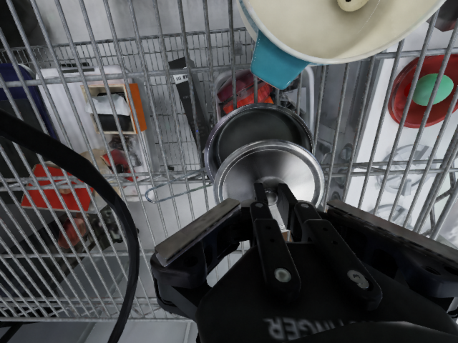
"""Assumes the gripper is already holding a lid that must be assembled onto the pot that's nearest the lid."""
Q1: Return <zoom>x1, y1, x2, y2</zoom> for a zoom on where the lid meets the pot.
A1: <zoom>150, 50, 420, 320</zoom>
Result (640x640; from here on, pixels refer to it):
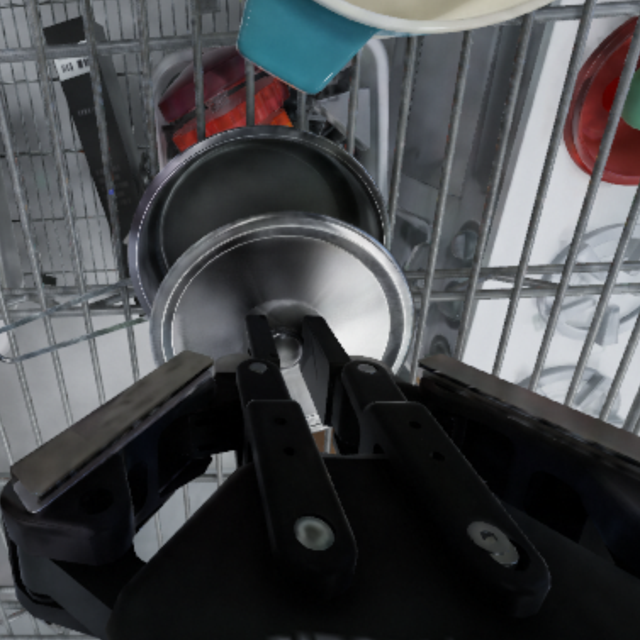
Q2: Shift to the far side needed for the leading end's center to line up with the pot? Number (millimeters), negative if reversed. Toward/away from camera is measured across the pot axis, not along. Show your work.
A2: Leading end at [278, 336], pot at [258, 262]
Gap along the axis ≈ 10.8 mm
Pushed straight on, it lands at [275, 322]
Its miss has a component of 62.8 px to the far side
Scale that way ≈ 2.3 px/mm
Offset = 62.8 / 2.3 = 27.3 mm
Final answer: -27.3
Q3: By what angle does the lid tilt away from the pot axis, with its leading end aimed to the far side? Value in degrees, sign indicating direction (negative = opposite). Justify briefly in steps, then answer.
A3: Leading end at [278, 336]
10 mm back along its center line: [282, 351]
If it were straight, that would be at [283, 351]
The difference has a component of 0.2 px to the far side
At about 2.35 px/mm, that's 0.2 / 2.35 = 0.1 mm
Its rear end leans asin(0.1 / 10) = 1° that way, so its leading end points to the near side
Final answer: -1
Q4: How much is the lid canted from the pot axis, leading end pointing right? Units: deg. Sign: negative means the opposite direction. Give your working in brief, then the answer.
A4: Leading end at [278, 336]
10 mm back along its center line: [282, 351]
If it were straight, that would be at [283, 351]
The difference has a component of 0.4 px left
At about 2.82 px/mm, that's 0.4 / 2.82 = 0.1 mm
Its rear end leans asin(0.1 / 10) = 1° that way, so its leading end points right
Final answer: 1
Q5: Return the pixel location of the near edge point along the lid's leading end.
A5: [243, 217]
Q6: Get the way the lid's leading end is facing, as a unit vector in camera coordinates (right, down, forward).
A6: [0.05, -0.43, 0.90]
